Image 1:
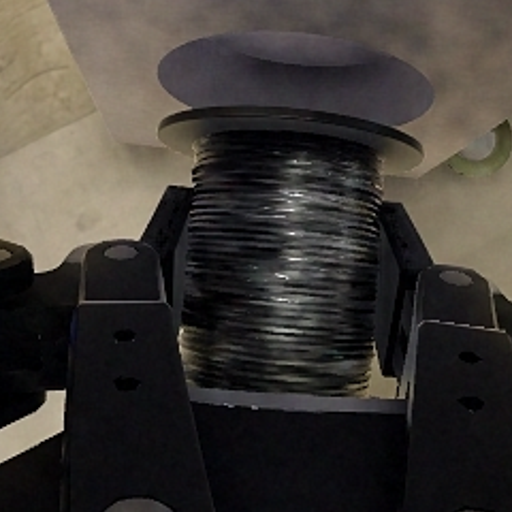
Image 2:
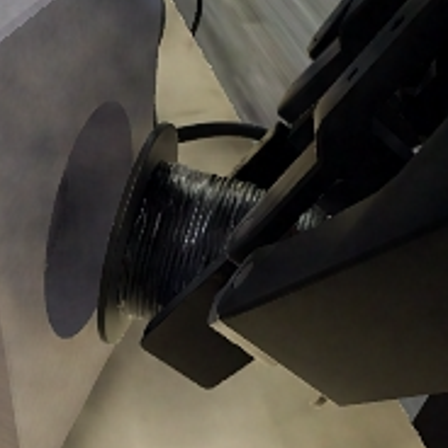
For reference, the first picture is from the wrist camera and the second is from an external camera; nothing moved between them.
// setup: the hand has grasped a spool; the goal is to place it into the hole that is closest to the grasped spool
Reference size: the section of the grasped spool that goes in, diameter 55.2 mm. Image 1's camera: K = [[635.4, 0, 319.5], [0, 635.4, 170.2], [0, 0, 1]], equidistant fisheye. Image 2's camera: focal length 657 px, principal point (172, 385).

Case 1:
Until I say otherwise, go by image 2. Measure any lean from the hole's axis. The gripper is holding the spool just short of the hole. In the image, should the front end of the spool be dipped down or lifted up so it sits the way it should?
down
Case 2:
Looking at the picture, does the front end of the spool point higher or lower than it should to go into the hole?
higher
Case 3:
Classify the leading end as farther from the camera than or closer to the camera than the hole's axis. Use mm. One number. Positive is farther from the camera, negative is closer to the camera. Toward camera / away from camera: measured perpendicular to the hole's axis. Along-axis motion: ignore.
0.4
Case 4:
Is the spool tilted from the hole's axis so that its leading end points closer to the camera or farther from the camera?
closer
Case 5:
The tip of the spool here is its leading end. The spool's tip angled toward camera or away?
toward
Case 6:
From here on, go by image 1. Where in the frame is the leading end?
(290, 143)
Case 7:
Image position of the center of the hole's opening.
(294, 92)
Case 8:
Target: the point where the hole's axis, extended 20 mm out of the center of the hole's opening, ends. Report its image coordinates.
(285, 185)
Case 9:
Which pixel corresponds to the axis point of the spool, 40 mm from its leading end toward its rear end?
(273, 338)
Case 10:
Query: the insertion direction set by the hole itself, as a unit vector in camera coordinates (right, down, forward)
[0.08, -0.97, 0.24]
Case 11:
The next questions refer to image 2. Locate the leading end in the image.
(136, 236)
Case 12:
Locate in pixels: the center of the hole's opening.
(93, 225)
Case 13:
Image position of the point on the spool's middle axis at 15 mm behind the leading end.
(194, 254)
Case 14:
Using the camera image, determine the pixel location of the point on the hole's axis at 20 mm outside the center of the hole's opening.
(170, 244)
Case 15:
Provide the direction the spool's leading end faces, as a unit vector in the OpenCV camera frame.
[-0.95, -0.30, 0.08]
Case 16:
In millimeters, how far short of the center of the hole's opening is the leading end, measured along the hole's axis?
11.1 mm
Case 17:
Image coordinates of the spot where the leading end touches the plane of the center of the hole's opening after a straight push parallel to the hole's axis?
(94, 226)
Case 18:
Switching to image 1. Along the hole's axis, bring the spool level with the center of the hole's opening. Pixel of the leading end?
(295, 93)
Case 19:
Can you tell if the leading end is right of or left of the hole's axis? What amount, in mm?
right, 0.2 mm
